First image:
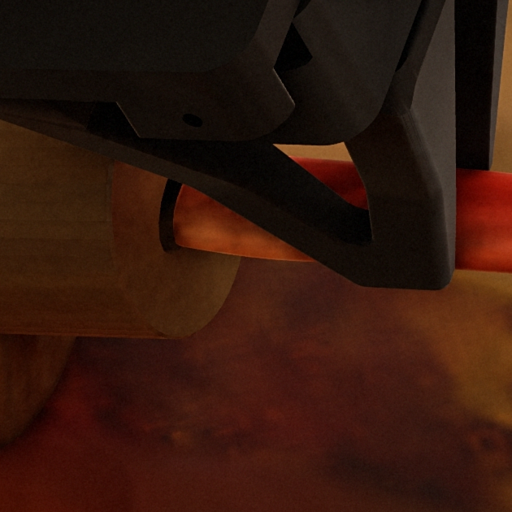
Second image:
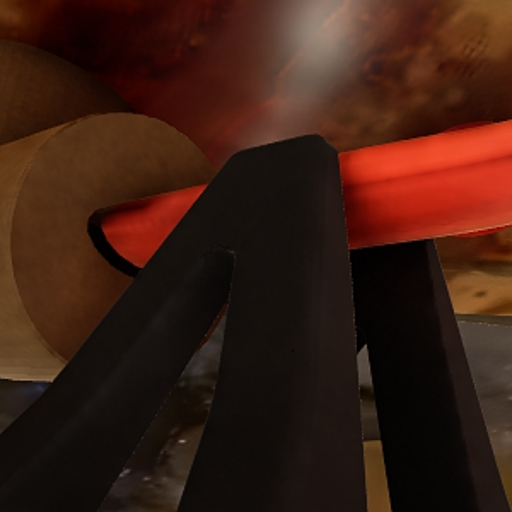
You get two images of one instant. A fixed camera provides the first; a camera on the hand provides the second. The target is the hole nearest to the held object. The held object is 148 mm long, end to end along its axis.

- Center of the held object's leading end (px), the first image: (186, 199)
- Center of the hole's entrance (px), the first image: (181, 200)
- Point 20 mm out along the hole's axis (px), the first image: (305, 201)
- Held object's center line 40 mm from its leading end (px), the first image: (440, 218)
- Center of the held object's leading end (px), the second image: (139, 241)
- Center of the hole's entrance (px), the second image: (137, 243)
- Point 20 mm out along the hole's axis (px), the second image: (226, 229)
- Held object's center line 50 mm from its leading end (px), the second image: (425, 189)
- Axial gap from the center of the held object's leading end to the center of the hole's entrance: 0.6 mm
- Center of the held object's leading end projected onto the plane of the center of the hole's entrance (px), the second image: (136, 241)
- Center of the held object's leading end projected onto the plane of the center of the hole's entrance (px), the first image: (182, 199)
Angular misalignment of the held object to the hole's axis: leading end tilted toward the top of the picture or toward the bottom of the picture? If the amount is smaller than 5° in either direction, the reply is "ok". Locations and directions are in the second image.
ok
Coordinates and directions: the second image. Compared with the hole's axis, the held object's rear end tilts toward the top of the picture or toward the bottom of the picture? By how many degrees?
Up, 1°
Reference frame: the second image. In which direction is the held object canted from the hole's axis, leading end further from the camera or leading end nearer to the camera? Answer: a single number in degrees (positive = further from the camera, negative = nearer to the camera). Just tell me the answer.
-3
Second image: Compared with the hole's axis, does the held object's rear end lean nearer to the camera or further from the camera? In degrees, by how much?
Further, 3°
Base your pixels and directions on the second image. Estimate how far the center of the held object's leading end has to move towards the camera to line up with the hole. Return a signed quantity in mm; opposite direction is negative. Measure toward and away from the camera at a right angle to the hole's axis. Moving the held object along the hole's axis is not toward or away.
-0.1
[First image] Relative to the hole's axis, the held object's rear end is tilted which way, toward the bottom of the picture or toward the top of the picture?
Down
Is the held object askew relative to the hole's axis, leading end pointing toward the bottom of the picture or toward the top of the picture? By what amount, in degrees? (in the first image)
Up, 3°
